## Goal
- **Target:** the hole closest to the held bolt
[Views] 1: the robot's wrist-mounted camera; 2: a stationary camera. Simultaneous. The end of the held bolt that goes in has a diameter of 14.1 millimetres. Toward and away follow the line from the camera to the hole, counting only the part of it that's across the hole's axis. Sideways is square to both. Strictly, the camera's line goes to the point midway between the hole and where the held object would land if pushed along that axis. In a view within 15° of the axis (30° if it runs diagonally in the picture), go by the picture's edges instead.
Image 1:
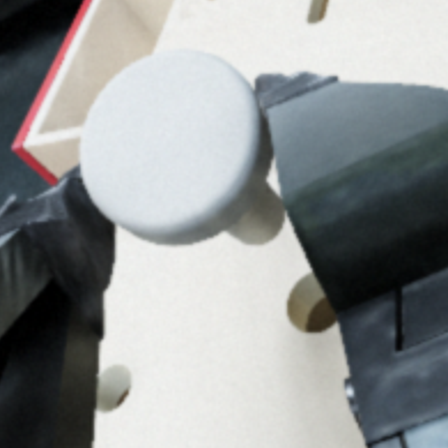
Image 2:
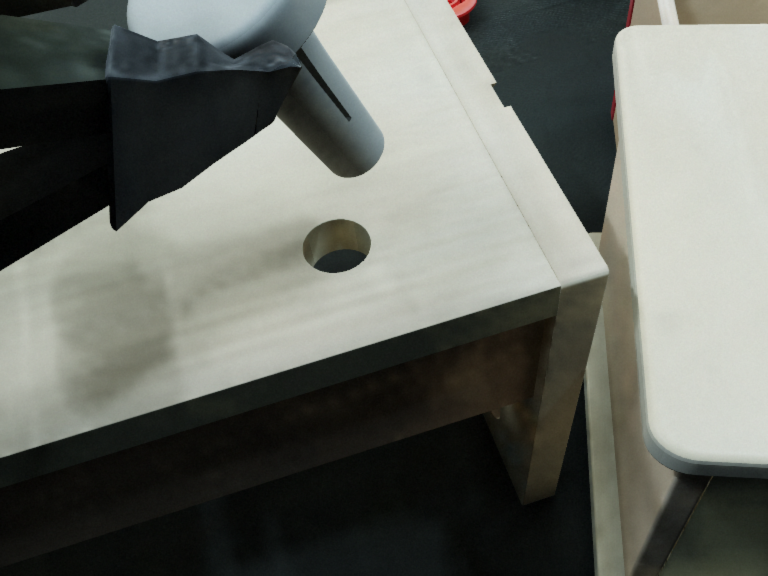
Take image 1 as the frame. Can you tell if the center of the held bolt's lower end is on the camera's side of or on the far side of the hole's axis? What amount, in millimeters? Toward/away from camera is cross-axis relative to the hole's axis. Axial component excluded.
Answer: Far side, 8.3 mm
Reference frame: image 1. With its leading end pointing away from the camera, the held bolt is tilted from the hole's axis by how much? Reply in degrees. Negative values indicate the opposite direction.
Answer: 21
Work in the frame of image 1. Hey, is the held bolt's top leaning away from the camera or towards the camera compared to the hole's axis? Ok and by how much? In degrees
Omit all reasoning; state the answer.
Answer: Towards, 21°
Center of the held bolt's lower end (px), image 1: (257, 216)
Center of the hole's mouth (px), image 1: (317, 300)
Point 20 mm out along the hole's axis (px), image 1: (281, 259)
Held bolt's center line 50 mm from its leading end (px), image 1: (176, 144)
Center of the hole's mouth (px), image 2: (336, 245)
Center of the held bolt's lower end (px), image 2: (355, 150)
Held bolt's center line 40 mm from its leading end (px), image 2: (258, 33)
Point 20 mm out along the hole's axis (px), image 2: (324, 187)
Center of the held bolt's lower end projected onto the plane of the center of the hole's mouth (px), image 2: (368, 231)
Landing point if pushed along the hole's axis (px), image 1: (305, 273)
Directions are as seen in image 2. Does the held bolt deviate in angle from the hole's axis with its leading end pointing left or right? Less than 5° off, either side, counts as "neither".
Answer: Right
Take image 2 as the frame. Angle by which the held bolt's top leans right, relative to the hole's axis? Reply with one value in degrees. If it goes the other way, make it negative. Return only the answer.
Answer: -20
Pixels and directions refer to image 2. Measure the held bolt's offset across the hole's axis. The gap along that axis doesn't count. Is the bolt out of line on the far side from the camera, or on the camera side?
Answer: On the far side from the camera, 2.6 mm.
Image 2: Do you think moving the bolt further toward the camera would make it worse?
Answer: No
